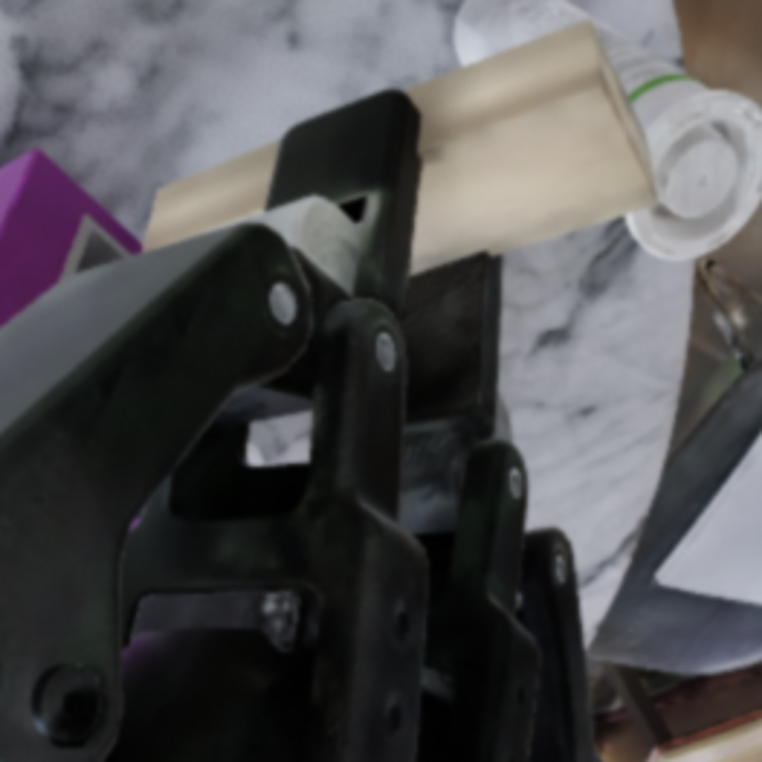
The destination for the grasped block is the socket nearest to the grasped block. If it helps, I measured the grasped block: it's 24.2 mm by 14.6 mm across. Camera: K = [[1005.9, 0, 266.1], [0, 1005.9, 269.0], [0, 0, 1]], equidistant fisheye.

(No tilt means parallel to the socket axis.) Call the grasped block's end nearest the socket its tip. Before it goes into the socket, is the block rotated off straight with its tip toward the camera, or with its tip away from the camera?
It's rotated with its tip toward the camera.
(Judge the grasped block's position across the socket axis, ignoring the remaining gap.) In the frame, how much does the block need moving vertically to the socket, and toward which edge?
4.6 mm, toward the bottom edge
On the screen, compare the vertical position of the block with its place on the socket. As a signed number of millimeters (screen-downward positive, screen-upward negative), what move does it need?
+4.6 mm
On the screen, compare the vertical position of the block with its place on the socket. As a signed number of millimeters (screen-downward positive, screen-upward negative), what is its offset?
-4.6 mm
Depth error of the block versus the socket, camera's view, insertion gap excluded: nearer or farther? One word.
farther
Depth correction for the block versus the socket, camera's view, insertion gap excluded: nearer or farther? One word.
nearer
